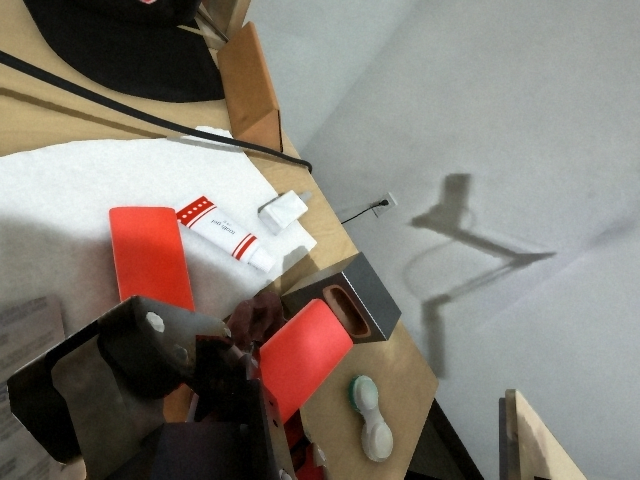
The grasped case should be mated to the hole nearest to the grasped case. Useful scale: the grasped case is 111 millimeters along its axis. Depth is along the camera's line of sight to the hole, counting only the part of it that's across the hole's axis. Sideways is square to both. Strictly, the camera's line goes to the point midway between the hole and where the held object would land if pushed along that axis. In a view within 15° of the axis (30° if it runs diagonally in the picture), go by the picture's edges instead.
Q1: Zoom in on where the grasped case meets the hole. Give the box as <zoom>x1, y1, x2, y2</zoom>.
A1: <zoom>200, 260, 390, 450</zoom>
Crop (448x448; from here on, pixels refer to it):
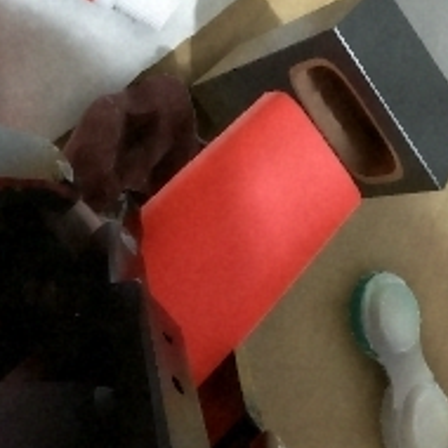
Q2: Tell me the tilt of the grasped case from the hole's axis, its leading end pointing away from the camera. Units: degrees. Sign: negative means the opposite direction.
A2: -15
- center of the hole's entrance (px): (344, 122)
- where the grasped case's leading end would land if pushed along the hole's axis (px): (344, 106)
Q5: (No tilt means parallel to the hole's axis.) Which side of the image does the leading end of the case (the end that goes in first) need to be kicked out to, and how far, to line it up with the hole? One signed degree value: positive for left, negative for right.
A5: 5°
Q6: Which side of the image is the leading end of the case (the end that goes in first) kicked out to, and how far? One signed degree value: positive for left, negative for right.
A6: -5°
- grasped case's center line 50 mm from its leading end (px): (182, 281)
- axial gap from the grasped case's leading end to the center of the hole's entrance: 2.0 cm
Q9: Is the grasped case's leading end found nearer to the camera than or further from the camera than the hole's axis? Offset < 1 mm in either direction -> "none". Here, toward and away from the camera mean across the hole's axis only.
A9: nearer
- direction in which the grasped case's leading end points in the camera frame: [0.69, -0.52, 0.51]
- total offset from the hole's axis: 0.7 cm
